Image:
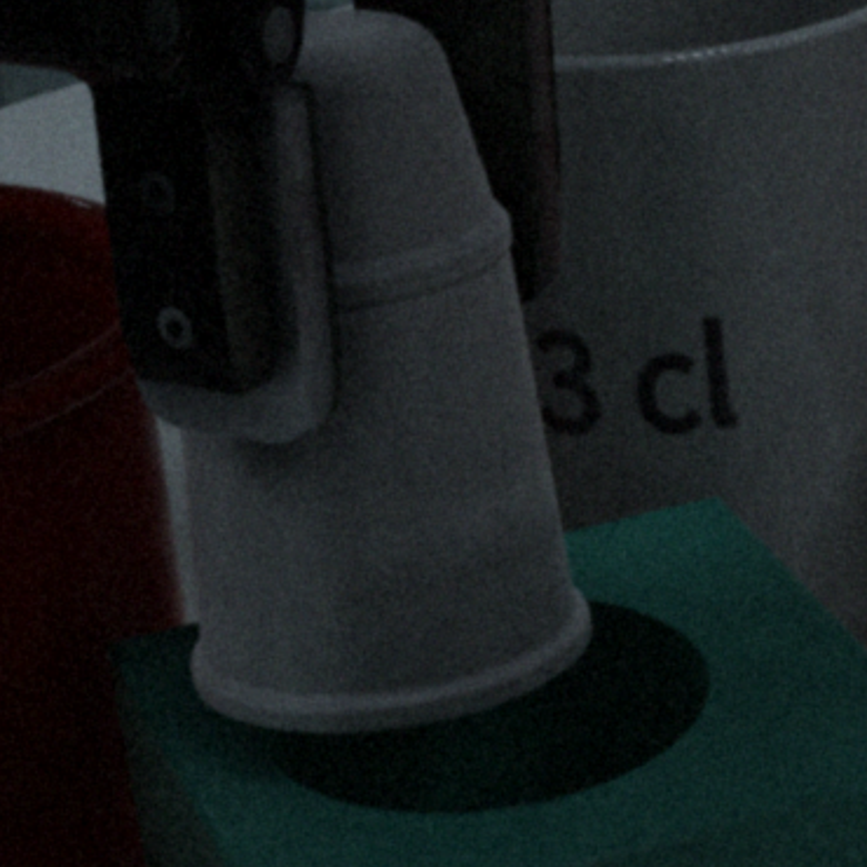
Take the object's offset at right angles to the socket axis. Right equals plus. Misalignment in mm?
-10 mm

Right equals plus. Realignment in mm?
10 mm

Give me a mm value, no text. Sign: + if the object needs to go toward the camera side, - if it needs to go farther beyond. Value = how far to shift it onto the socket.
6

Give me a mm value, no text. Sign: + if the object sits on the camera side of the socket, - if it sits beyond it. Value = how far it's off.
-6

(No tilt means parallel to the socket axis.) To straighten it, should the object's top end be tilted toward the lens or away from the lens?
Toward the lens, 6 degrees.

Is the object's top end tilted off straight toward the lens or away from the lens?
Away from the lens, 6 degrees.
